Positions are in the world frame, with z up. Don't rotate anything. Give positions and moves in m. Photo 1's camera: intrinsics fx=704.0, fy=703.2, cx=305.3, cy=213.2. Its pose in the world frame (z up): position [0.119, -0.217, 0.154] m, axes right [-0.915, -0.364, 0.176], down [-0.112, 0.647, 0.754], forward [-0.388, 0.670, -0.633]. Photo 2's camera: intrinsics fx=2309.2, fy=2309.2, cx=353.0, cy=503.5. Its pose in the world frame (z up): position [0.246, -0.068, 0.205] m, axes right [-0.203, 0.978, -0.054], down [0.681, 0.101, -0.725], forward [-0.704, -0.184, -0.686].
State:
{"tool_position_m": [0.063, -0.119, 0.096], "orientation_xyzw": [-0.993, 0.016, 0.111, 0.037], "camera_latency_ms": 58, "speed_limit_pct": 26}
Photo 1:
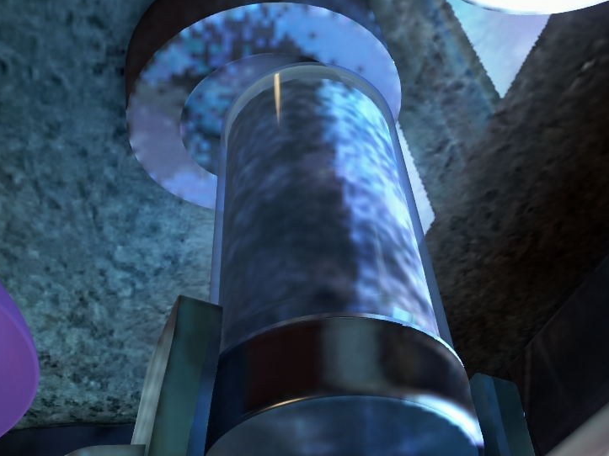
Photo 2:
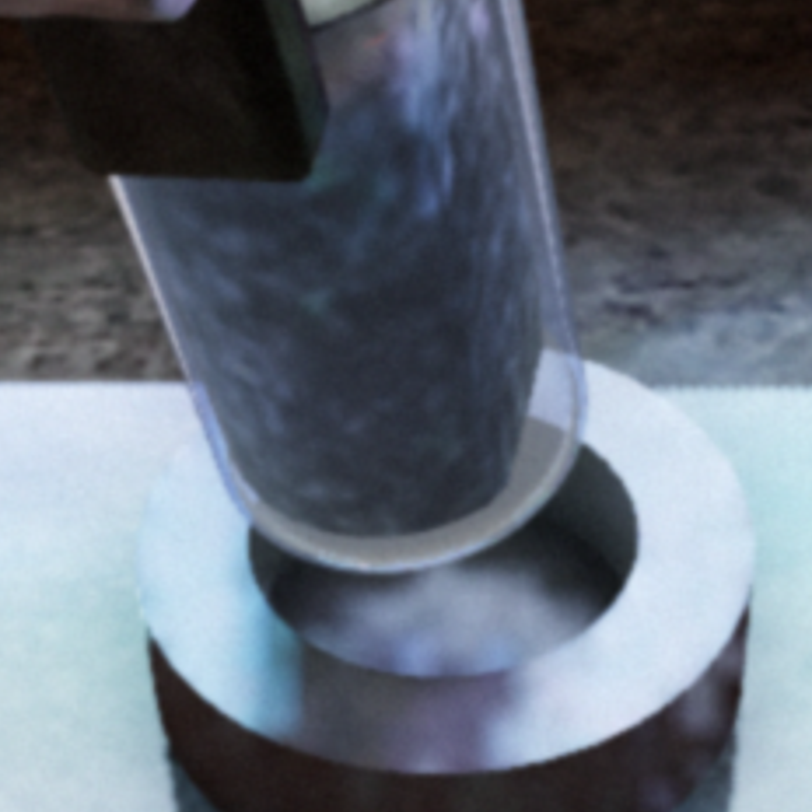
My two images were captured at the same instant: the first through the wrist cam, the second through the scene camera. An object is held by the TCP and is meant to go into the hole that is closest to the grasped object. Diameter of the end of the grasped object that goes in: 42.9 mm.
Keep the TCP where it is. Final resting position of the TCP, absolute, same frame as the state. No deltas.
[0.063, -0.119, 0.096]
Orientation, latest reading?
[-0.993, 0.016, 0.111, 0.037]
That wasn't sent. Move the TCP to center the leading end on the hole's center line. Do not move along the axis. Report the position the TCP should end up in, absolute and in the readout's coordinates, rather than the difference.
[0.070, -0.113, 0.096]
